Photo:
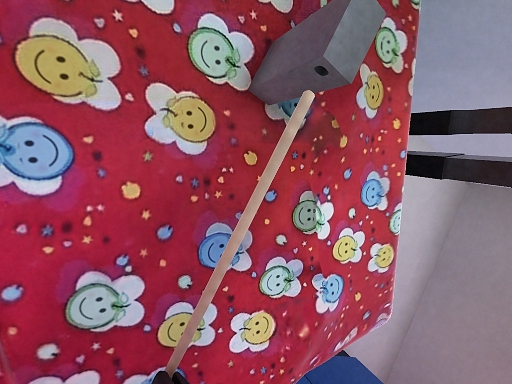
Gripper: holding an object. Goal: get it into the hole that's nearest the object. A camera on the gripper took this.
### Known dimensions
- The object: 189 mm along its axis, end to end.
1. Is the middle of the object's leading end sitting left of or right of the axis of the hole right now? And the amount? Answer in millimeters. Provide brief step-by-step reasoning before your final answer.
Leading end at (309, 93), hole at (321, 70)
Gap along the axis ≈ 9.4 mm
Pushed straight in, it lands at (319, 73)
Its miss has a component of 0.3 px left
Scale that way ≈ 2.36 px/mm
Offset = 0.3 / 2.36 = 0.1 mm
=> 0.1 mm left
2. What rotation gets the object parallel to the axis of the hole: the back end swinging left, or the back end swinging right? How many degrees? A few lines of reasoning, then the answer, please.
Leading end at (309, 93)
50 mm back along its center line: (257, 197)
If it were straight, that would be at (257, 197)
The difference has a component of 0.3 px left
At about 2.38 px/mm, that's 0.3 / 2.38 = 0.1 mm
Its back end leans asin(0.1 / 50) = 0° that way
=> 0 degrees
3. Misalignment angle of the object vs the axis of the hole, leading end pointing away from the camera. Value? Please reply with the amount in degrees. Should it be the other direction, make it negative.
-1
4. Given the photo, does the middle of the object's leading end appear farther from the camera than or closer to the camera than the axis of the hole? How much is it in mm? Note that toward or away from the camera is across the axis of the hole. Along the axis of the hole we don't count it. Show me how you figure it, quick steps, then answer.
Leading end at (309, 93), hole at (321, 70)
Gap along the axis ≈ 9.4 mm
Pushed straight in, it lands at (319, 73)
Its miss has a component of 3.4 px farther from the camera
Scale that way ≈ 1.35 px/mm
Offset = 3.4 / 1.35 = 2.5 mm
=> 2.5 mm farther
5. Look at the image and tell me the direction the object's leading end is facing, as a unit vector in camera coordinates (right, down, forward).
[0.45, -0.89, 0.03]
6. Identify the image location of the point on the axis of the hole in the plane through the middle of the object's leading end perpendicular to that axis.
(311, 90)
